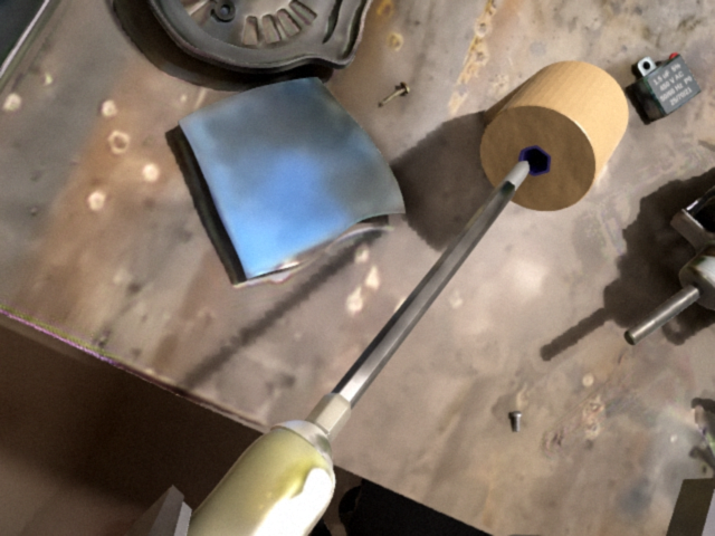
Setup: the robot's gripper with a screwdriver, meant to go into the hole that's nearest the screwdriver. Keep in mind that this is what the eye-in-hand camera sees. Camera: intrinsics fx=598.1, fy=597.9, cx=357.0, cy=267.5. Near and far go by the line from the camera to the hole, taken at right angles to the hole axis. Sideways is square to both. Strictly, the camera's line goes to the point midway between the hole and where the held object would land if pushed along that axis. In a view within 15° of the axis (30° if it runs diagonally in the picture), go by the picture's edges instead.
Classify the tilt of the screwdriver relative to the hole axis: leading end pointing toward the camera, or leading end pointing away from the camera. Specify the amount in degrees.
1° away

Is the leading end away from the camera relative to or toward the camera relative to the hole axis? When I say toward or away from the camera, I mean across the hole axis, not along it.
Toward

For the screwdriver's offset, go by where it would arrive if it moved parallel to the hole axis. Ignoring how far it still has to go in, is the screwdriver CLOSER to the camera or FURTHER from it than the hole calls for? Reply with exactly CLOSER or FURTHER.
CLOSER
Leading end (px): (526, 162)
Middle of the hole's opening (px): (534, 161)
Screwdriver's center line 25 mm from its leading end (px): (501, 194)
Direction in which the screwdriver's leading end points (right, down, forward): [0.54, -0.58, 0.61]
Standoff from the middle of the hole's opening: 7.5 mm
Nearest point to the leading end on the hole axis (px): (528, 170)
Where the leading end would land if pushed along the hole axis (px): (533, 153)
